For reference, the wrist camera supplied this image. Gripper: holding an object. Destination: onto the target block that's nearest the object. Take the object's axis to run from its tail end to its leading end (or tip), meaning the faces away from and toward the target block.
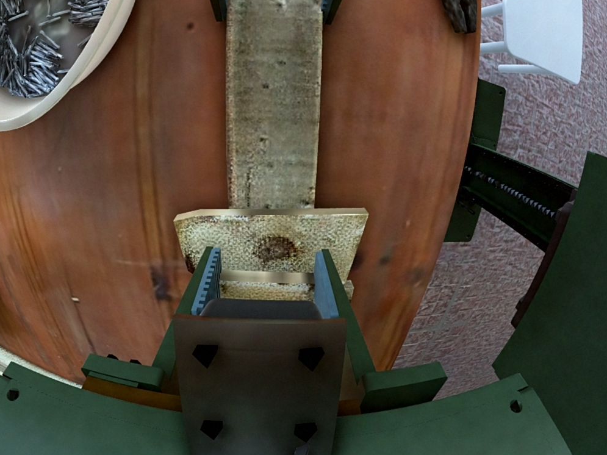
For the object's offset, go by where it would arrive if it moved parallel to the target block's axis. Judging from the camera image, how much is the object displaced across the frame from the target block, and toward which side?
2.9 mm toward the left
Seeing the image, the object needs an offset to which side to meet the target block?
The right
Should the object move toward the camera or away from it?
toward
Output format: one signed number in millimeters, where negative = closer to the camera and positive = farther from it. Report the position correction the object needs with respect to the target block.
-7.9
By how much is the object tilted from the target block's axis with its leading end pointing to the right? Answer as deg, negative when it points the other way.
1
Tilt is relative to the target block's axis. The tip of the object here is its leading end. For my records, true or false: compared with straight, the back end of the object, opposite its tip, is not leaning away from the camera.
False
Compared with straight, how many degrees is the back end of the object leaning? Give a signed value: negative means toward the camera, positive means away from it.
+5°
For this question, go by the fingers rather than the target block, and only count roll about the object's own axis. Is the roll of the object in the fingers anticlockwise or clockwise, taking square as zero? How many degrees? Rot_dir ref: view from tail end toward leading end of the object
1° clockwise
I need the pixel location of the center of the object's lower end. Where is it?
(266, 282)
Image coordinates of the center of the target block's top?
(271, 255)
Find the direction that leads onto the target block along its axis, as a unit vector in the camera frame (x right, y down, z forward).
[-0.04, -0.36, 0.93]
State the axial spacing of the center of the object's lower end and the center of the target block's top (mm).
14.9
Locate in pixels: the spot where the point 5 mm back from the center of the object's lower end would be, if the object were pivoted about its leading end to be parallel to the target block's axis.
(266, 288)
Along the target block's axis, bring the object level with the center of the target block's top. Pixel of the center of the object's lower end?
(266, 267)
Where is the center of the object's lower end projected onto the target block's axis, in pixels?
(271, 270)
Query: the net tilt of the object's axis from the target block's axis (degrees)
5
